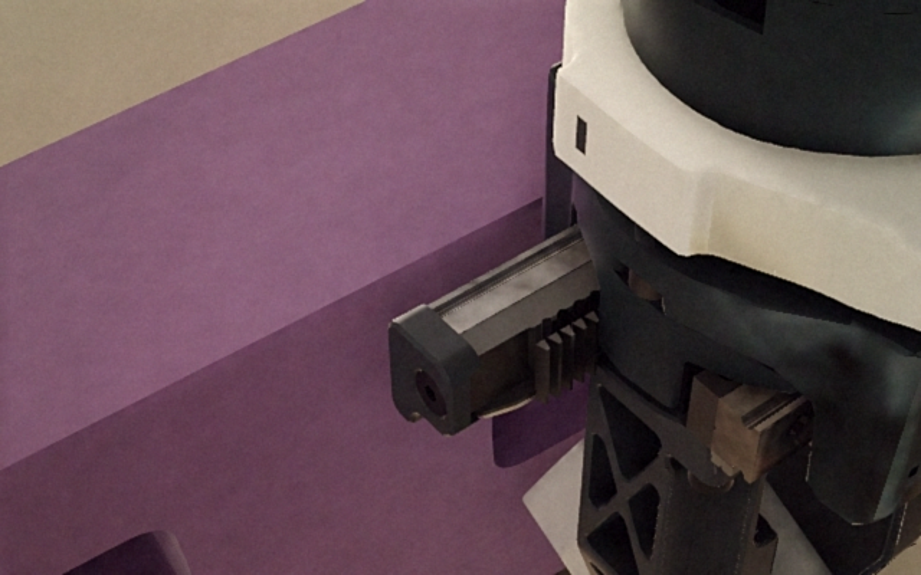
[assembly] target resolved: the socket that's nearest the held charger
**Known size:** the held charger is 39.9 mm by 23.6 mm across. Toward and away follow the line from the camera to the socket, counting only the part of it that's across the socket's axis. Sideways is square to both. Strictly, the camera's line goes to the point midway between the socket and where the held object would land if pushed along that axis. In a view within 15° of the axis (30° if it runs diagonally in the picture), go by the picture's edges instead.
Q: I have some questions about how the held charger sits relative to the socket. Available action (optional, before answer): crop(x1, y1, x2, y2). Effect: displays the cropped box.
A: crop(380, 165, 790, 575)
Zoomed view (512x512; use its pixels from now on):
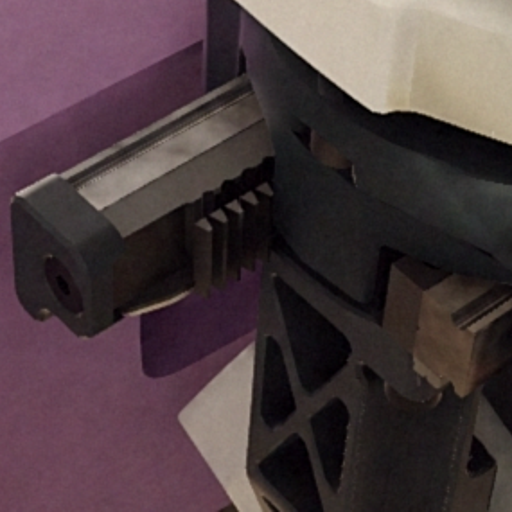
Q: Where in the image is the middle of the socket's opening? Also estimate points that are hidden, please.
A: (227, 268)
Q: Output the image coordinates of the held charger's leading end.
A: (277, 339)
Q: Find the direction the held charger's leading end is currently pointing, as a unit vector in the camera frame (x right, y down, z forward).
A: [-0.55, -0.81, 0.19]
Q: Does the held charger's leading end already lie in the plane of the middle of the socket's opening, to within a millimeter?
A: no
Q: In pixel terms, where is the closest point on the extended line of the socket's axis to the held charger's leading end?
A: (272, 328)
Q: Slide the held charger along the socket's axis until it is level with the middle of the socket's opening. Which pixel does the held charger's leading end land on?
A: (233, 279)
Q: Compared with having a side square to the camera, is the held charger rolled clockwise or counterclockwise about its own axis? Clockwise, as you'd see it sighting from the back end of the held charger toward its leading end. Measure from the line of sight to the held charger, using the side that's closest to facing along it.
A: clockwise
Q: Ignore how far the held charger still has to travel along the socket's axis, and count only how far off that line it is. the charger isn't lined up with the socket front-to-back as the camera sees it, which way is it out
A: back, away from the camera
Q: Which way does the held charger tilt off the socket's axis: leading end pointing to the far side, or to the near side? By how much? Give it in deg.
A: 17 degrees to the near side
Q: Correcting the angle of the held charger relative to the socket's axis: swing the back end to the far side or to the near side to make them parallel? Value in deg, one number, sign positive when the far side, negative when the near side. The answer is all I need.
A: -17
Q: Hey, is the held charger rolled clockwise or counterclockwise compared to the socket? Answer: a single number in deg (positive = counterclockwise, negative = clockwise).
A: -8
